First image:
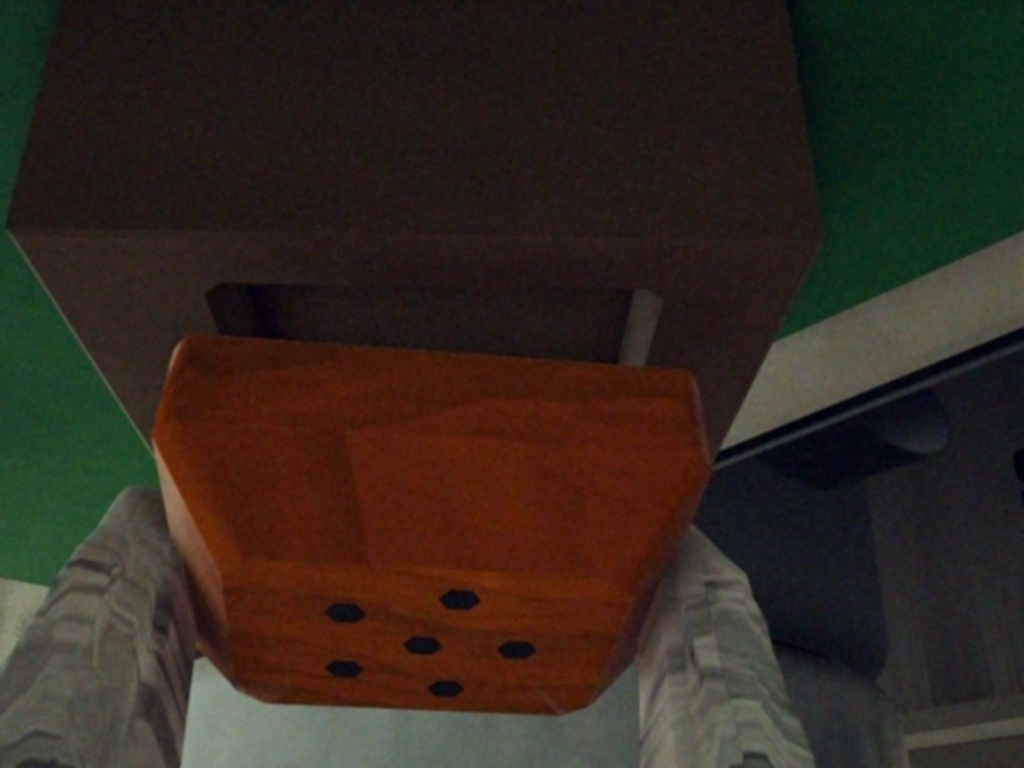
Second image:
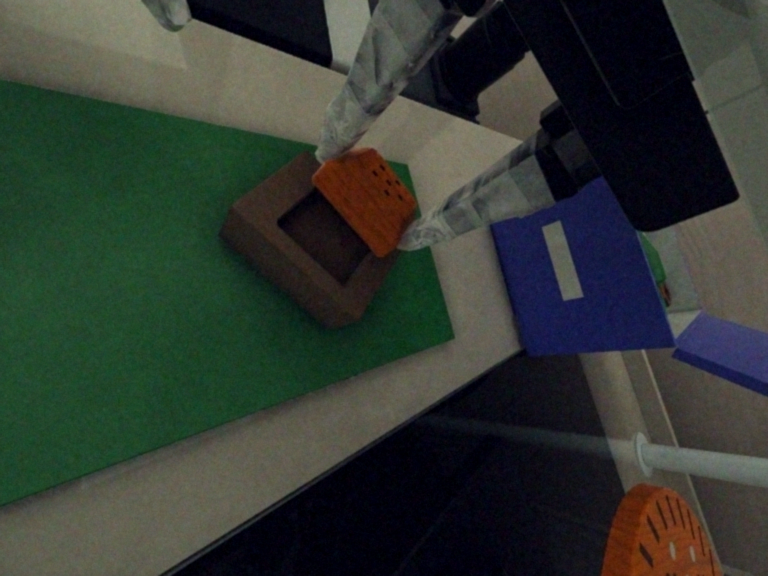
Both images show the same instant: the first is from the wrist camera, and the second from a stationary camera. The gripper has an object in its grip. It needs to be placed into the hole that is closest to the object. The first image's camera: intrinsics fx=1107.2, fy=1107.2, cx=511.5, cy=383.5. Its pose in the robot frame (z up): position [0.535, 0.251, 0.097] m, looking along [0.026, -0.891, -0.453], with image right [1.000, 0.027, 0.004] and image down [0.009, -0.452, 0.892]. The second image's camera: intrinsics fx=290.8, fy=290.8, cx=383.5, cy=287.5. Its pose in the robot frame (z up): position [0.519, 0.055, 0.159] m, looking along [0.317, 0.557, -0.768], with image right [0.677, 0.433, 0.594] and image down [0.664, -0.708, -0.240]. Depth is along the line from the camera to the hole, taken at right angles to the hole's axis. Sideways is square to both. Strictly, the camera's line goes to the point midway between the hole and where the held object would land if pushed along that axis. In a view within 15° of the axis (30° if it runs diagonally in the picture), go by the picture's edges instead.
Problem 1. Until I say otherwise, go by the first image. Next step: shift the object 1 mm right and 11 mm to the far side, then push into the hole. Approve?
Not yet. Tilt the object's back end 15° to the far side, pivoting on its leading end. Twist it 5° counterclockwise, as seen from its back end. Then make that move, and slide it straight in.
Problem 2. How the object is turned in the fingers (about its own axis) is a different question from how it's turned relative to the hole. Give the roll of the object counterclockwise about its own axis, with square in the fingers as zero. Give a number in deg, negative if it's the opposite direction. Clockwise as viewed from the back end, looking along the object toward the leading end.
-1
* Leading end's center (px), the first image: (430, 466)
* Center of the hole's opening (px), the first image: (439, 374)
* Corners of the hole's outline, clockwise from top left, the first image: (198, 282), (667, 289), (620, 443), (263, 440)
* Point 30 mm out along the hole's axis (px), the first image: (431, 645)
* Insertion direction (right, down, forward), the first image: [0.00, -0.89, 0.45]
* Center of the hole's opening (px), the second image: (333, 234)
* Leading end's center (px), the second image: (360, 208)
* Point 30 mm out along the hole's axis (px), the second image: (367, 206)
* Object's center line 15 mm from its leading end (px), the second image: (382, 188)
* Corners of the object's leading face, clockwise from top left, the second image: (308, 181), (345, 162), (400, 228), (377, 259)
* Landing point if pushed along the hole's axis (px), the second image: (344, 221)
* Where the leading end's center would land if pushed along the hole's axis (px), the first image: (435, 326)
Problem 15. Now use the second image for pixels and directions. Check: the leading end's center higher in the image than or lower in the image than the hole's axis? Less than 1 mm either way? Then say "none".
Higher
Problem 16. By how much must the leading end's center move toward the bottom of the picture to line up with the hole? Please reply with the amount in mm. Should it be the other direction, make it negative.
1
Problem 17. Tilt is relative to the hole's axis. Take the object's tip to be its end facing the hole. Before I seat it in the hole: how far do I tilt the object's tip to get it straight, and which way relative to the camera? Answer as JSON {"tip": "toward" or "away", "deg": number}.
{"tip": "away", "deg": 15}
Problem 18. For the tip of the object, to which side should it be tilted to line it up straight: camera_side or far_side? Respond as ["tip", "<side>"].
["tip", "far_side"]
